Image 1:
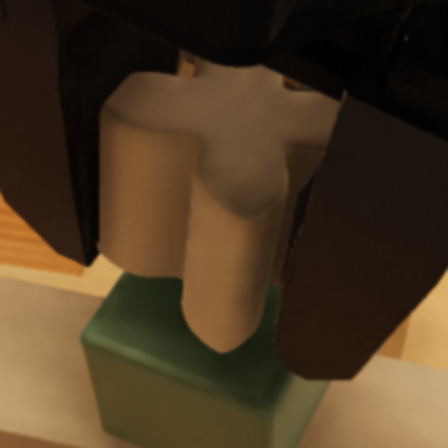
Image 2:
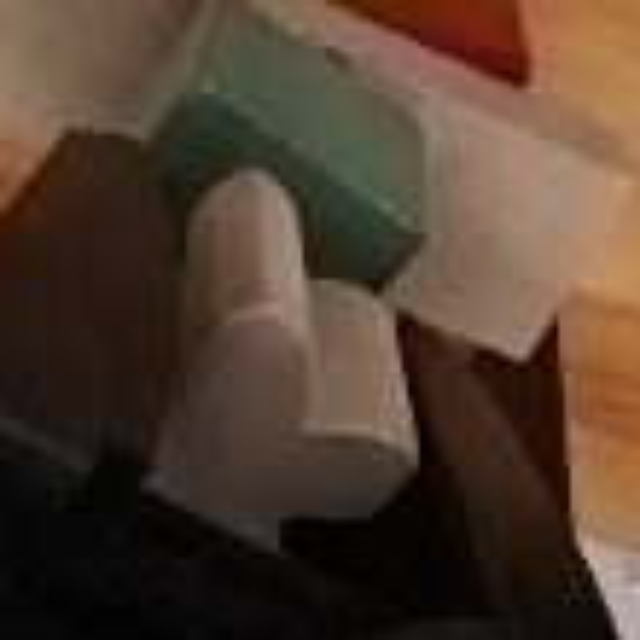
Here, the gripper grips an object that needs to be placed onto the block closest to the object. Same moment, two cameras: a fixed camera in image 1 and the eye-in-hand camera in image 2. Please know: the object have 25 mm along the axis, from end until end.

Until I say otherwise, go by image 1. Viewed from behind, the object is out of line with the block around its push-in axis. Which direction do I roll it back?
Counterclockwise
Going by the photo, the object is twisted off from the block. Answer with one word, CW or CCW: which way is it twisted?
CW
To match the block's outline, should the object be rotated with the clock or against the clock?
against
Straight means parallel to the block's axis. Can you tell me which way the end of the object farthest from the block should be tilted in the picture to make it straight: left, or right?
Left
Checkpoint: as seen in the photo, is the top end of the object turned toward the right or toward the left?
right
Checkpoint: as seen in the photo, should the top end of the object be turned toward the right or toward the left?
left
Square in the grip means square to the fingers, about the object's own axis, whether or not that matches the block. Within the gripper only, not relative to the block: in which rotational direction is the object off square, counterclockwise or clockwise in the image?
Clockwise
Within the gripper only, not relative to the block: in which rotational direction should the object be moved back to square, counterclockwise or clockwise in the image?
Counterclockwise
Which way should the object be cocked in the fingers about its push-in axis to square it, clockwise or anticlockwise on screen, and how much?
anticlockwise, 18.7°
